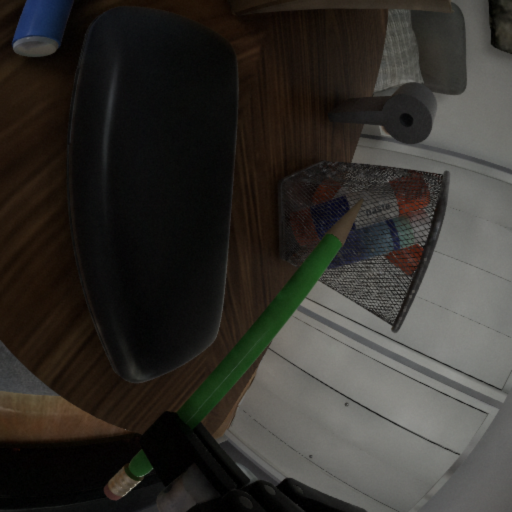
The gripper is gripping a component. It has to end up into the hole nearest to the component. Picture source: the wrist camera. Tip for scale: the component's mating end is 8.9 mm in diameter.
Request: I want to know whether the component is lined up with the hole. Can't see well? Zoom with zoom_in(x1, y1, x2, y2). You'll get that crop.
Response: zoom_in(280, 100, 490, 310)
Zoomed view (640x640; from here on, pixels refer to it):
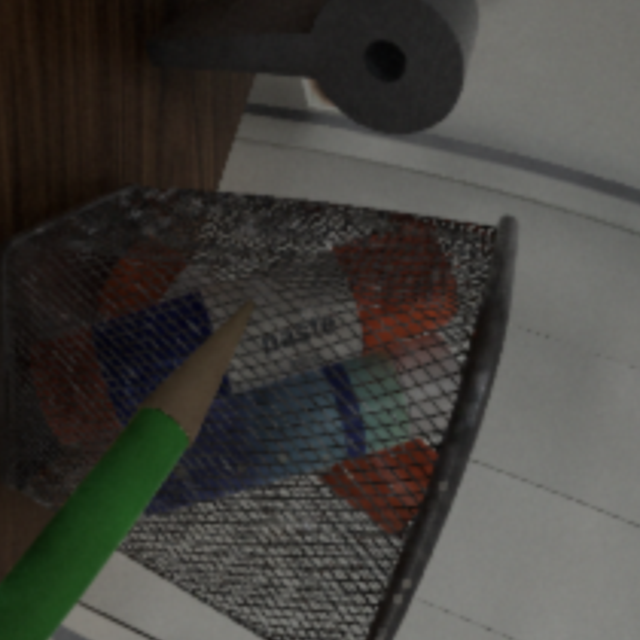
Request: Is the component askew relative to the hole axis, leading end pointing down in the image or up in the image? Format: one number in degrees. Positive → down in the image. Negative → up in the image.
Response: -12.3
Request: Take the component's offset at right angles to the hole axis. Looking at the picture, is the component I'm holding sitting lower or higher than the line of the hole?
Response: higher
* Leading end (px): (251, 302)
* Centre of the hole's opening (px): (385, 61)
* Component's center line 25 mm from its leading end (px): (163, 427)
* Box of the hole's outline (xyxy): [363, 40, 406, 81]
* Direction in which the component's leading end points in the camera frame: [0.63, -0.75, 0.20]
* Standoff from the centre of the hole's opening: 114.4 mm
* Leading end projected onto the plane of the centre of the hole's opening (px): (394, 58)
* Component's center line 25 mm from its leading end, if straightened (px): (180, 412)
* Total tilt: 12.7°
